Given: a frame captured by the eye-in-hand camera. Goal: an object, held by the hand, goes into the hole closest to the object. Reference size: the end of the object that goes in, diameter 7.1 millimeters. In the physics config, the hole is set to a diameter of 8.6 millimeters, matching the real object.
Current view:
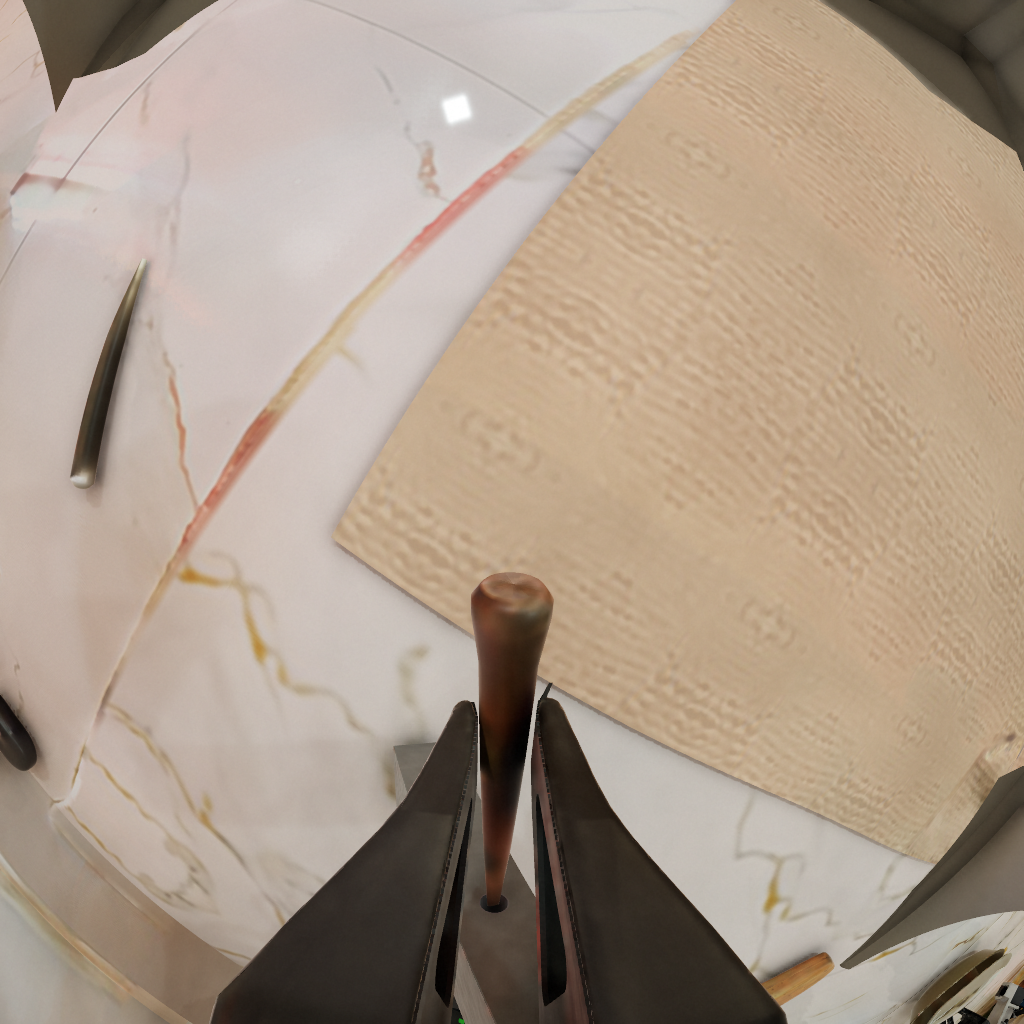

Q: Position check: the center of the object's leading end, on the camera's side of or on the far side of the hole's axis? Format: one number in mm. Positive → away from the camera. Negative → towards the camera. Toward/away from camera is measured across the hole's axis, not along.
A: -2
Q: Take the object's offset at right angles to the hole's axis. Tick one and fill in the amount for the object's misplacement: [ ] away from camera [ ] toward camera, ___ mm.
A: Toward camera, 2 mm
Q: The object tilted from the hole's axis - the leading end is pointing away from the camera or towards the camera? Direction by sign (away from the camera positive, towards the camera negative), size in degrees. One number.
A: 12
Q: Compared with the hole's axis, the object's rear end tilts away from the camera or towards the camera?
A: towards
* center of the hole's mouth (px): (493, 902)
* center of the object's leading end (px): (493, 905)
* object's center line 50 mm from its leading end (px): (500, 812)
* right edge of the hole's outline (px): (508, 903)
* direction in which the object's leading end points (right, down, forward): [-0.06, 0.95, 0.30]
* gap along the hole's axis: 1 mm
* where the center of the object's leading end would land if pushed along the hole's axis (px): (493, 907)
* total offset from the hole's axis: 2 mm
